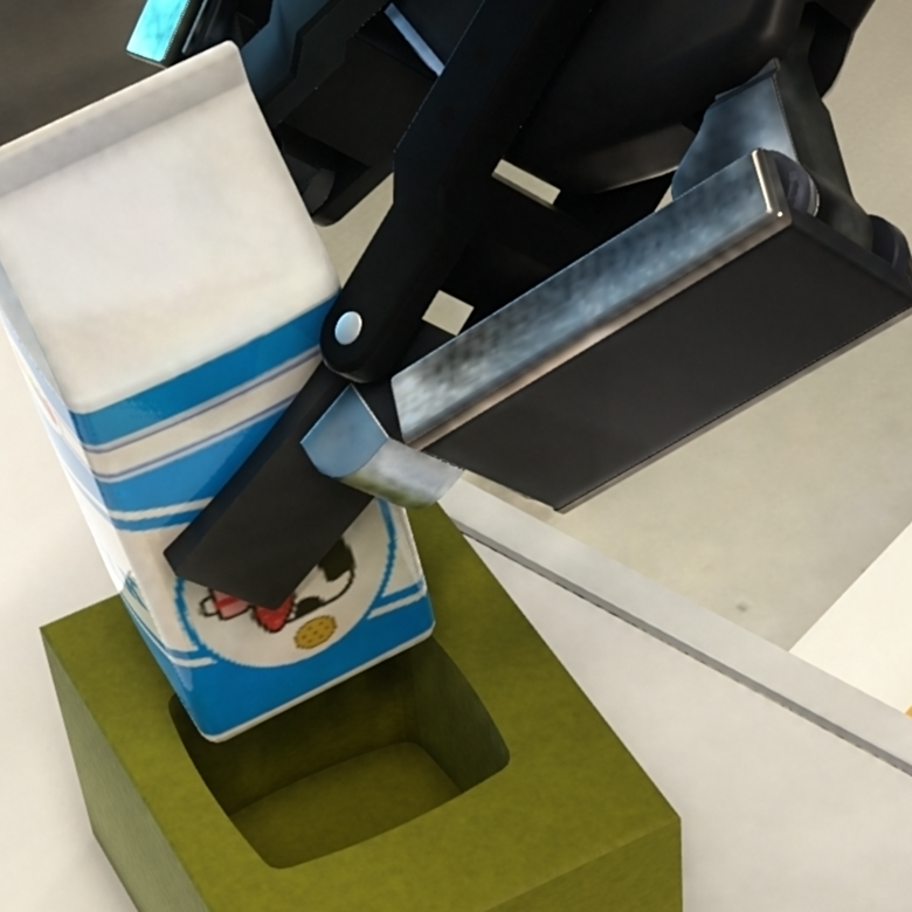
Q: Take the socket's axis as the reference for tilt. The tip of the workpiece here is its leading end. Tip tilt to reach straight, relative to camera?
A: 4° toward the camera.
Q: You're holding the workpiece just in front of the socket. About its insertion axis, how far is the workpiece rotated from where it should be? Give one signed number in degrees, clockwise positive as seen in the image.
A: +2°
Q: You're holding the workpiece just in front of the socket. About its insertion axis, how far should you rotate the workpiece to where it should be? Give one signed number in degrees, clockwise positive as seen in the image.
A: -2°
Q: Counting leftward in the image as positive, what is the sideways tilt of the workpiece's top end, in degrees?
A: 6°
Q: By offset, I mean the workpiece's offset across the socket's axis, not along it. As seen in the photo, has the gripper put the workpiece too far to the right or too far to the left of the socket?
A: It has put it too far to the left.
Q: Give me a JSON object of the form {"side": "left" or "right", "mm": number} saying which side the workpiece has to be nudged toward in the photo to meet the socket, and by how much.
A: {"side": "right", "mm": 6.1}
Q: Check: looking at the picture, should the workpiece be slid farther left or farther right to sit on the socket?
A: Farther right
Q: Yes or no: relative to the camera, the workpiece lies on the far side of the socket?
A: Yes
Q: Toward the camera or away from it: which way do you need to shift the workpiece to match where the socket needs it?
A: Toward
